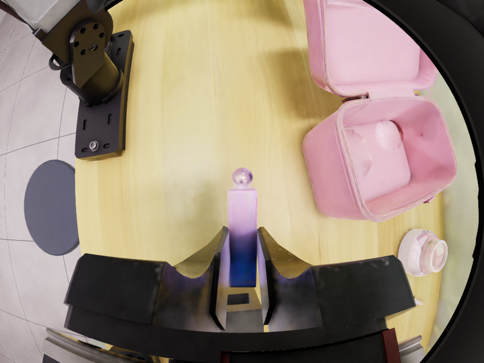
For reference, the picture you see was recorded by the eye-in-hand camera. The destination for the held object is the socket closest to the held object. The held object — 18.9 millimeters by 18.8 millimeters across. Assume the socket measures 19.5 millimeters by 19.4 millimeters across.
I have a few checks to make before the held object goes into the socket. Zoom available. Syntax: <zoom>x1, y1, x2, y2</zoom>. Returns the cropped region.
<zoom>130, 180, 300, 350</zoom>
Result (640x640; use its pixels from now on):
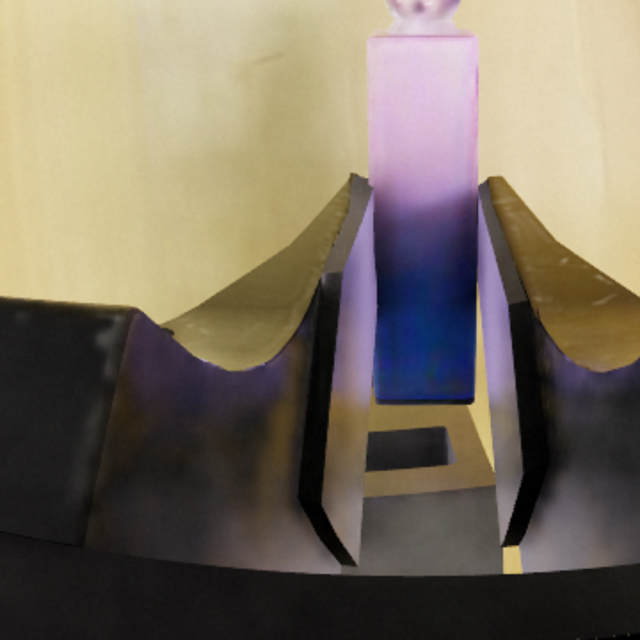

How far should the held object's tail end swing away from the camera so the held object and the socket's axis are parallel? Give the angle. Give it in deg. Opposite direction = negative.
8

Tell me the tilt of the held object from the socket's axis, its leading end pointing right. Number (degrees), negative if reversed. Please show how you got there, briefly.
Leading end at [424, 383]
50 mm back along its center line: [423, 134]
If it were straight, that would be at [408, 130]
The difference has a component of 13.6 px right
At about 5.45 px/mm, that's 13.6 / 5.45 = 2.5 mm
Its tail end leans asin(2.5 / 50) = 3° that way, so its leading end points left
So: -3

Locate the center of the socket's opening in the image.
[402, 448]

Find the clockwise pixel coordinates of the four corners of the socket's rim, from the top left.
[352, 432], [445, 425], [457, 464], [353, 472]

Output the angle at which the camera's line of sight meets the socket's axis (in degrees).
65

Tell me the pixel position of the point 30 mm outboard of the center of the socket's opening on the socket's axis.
[392, 307]

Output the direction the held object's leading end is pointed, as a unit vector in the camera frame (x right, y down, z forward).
[0.01, 1.00, 0.04]

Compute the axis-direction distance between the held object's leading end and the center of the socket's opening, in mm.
14.0

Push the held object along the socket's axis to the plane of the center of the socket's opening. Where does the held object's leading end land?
[428, 446]
